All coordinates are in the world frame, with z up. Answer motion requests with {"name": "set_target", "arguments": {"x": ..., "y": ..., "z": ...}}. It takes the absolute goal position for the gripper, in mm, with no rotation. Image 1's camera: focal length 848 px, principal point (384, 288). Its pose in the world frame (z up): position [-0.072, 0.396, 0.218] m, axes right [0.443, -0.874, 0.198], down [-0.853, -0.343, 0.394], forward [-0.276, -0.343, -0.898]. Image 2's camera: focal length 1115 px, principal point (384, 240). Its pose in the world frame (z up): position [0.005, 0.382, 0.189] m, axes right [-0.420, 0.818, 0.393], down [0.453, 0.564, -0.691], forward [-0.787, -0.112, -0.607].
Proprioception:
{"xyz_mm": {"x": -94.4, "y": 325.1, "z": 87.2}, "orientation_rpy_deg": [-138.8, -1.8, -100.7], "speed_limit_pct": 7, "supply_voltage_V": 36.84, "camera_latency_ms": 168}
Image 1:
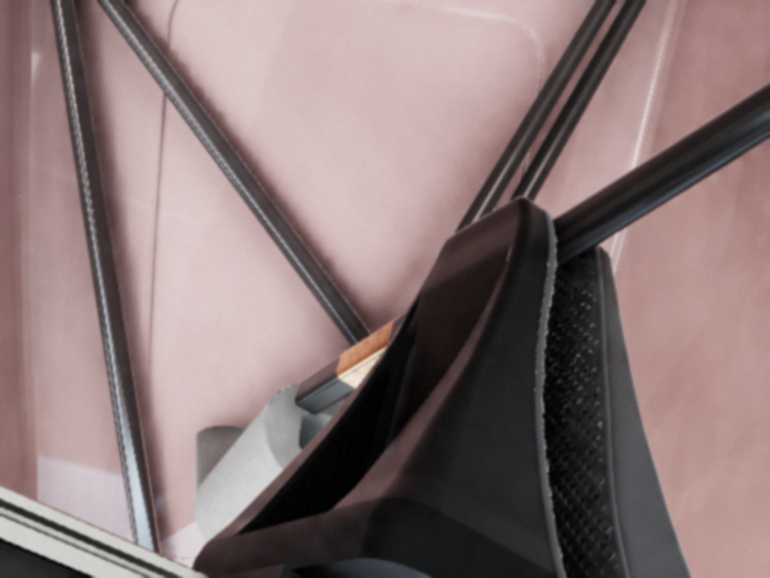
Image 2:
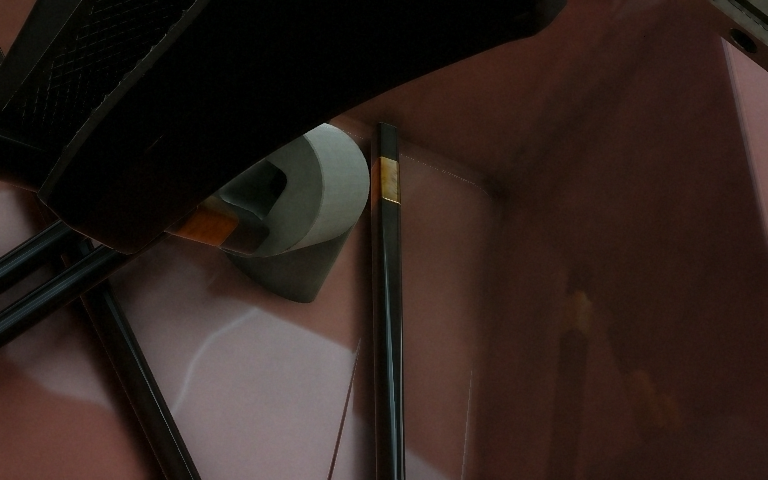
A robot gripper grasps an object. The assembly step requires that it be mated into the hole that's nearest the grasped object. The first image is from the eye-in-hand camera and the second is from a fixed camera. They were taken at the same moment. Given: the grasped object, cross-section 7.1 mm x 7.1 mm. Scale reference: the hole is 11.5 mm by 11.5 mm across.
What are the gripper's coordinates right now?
{"x": -94.4, "y": 325.1, "z": 87.2}

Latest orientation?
[-138.8, -1.8, -100.7]
